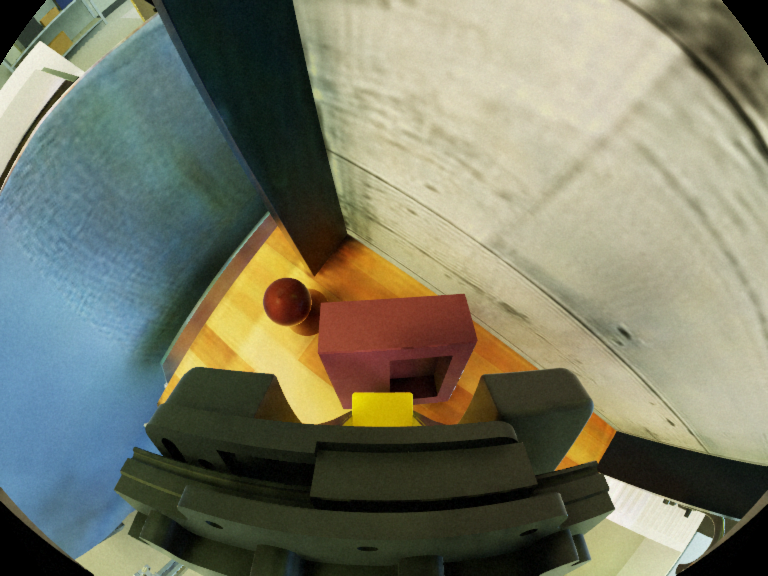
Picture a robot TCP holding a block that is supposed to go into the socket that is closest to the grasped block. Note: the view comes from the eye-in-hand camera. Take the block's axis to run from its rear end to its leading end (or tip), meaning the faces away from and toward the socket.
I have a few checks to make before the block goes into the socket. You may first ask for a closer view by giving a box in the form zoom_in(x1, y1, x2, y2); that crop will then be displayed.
zoom_in(240, 270, 500, 530)
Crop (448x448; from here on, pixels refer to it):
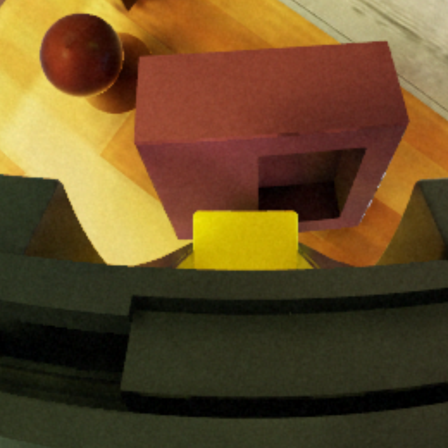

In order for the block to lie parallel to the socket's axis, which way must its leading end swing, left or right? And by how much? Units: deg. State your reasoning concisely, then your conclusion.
Leading end at (246, 221)
10 mm back along its center line: (246, 251)
If it were straight, that would be at (248, 250)
The difference has a component of 2.6 px left
At about 3.08 px/mm, that's 2.6 / 3.08 = 0.8 mm
Its rear end leans asin(0.8 / 10) = 5° that way, so its leading end points right
Answer: Left, 5°

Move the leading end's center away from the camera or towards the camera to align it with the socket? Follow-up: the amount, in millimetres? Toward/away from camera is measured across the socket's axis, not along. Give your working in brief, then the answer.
Leading end at (246, 221), socket at (305, 192)
Gap along the axis ≈ 10.6 mm
Pushed straight in, it lands at (244, 192)
Its miss has a component of 6.1 px towards the camera
Scale that way ≈ 1.07 px/mm
Offset = 6.1 / 1.07 = 5.7 mm
Answer: Away, 5.7 mm

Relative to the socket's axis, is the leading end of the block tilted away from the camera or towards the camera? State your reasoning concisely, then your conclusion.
Leading end at (246, 221)
10 mm back along its center line: (246, 251)
If it were straight, that would be at (248, 250)
The difference has a component of 1.9 px away from the camera
At about 0.84 px/mm, that's 1.9 / 0.84 = 2.3 mm
Its rear end leans asin(2.3 / 10) = 13° that way, so its leading end points towards the camera
Answer: Towards

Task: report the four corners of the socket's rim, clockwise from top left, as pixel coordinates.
(257, 156), (367, 146), (339, 218), (258, 225)

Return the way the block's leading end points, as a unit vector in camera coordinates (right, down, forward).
[0.00, -0.90, 0.45]

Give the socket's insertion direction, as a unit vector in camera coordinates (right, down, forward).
[-0.07, -0.77, 0.64]

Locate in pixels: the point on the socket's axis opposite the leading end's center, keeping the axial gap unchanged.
(308, 220)
